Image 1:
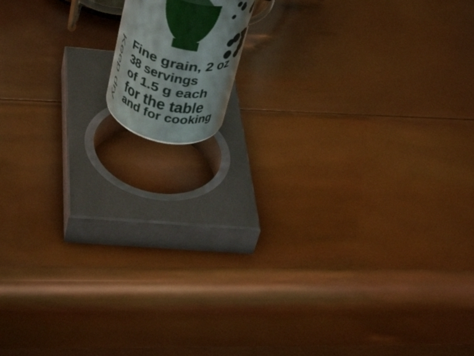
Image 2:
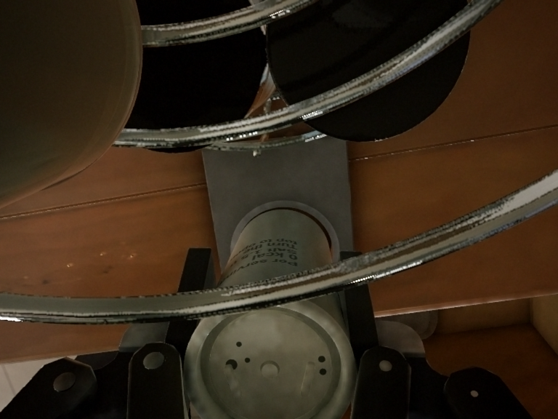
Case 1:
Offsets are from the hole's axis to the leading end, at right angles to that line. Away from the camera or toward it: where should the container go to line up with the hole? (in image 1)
Toward it

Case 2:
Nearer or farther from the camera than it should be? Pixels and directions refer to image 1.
farther

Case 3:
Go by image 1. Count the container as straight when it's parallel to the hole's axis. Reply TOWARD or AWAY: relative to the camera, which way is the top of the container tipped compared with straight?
AWAY

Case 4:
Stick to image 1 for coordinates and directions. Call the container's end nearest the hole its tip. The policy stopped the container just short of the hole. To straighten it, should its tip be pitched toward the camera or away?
Its tip should be pitched away from the camera.

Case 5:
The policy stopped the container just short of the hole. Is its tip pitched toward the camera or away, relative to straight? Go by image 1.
Its tip is pitched toward the camera.

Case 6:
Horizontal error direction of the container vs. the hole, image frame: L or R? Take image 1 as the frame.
L

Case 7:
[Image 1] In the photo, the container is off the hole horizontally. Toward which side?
The left side

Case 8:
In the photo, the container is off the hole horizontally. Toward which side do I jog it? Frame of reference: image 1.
The right side
